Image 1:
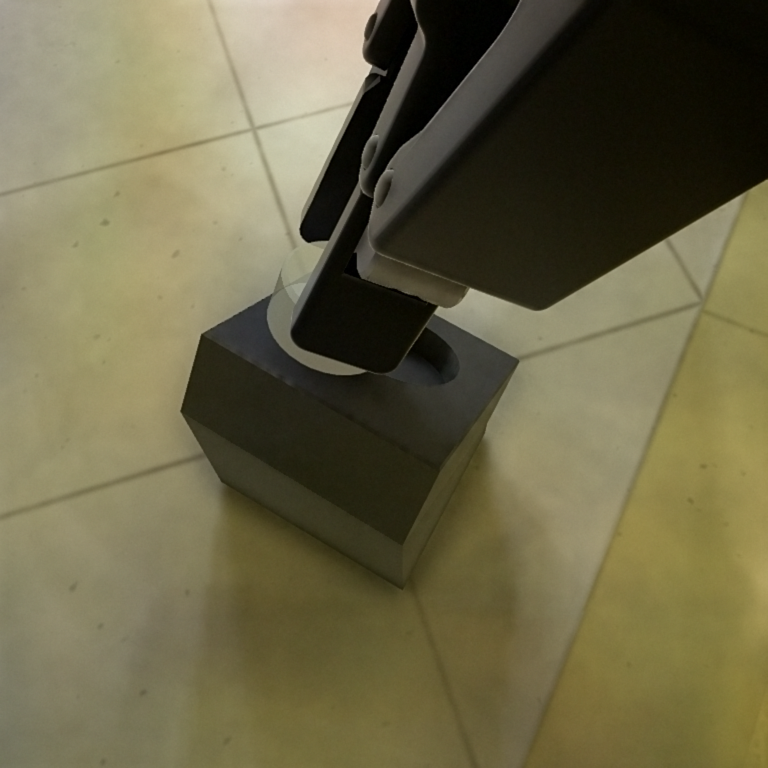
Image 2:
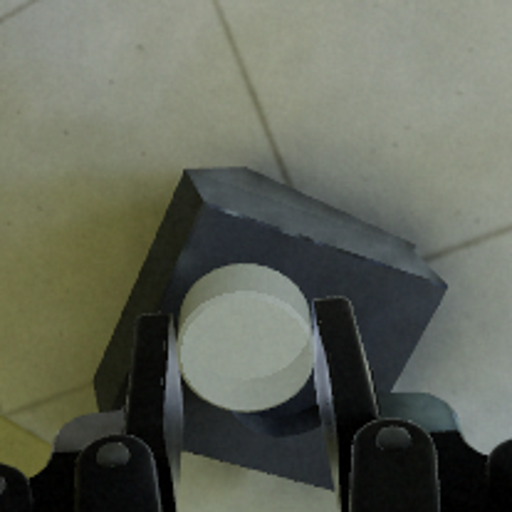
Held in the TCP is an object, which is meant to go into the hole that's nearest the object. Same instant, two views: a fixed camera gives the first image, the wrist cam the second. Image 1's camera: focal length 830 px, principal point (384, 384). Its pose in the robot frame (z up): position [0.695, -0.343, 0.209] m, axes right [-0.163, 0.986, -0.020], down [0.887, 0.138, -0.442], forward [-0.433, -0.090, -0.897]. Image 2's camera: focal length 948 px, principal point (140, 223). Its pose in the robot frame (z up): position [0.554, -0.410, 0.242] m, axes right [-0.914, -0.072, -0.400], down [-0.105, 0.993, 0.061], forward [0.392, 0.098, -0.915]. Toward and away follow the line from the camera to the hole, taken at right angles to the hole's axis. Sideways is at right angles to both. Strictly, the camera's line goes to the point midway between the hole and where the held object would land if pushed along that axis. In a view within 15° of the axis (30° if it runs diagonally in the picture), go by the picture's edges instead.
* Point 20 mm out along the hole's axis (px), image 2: (320, 431)

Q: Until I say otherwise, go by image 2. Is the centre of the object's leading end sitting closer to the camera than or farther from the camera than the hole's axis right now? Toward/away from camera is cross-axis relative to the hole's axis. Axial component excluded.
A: Closer

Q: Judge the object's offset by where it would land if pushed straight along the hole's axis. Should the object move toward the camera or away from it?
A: away
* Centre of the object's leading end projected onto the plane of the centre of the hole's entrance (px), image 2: (237, 309)
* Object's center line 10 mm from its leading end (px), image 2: (244, 347)
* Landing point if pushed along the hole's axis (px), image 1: (320, 349)
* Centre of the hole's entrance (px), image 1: (400, 345)
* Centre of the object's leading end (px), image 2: (244, 323)
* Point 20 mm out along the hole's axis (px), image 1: (431, 272)
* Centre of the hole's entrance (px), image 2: (291, 379)
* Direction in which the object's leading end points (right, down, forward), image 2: [0.09, -0.39, 0.92]

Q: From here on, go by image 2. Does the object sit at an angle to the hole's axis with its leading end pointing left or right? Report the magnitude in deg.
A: Right, 12°
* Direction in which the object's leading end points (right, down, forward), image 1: [-0.33, 0.64, 0.69]
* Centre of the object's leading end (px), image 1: (328, 326)

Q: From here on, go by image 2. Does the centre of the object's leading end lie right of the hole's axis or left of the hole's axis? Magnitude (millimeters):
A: Left, 3.1 mm

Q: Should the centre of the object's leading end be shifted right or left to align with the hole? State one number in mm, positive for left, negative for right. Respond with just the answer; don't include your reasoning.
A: -3.1
